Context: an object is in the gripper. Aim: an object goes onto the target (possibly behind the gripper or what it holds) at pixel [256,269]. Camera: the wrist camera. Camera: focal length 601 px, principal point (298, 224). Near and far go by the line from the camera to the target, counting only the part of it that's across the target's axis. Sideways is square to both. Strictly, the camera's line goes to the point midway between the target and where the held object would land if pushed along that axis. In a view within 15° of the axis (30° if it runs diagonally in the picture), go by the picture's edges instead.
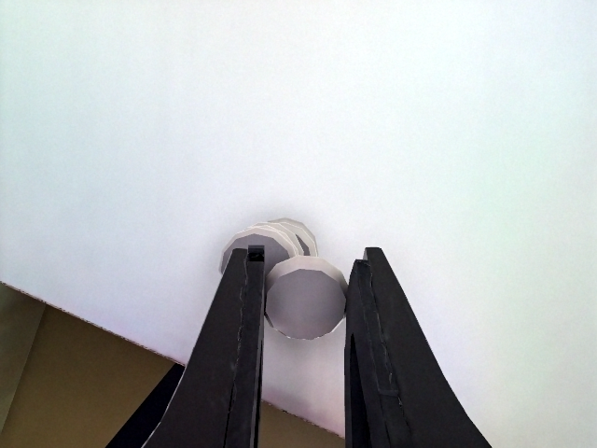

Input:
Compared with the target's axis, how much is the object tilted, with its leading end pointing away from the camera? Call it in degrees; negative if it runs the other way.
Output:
-5

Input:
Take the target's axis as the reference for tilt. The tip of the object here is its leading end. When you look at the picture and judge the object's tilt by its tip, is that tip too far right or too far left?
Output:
The tip is too far left.
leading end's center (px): (304, 293)
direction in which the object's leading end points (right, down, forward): [-0.02, -0.36, 0.93]
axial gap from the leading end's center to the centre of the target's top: 8 mm
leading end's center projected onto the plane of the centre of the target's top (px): (310, 281)
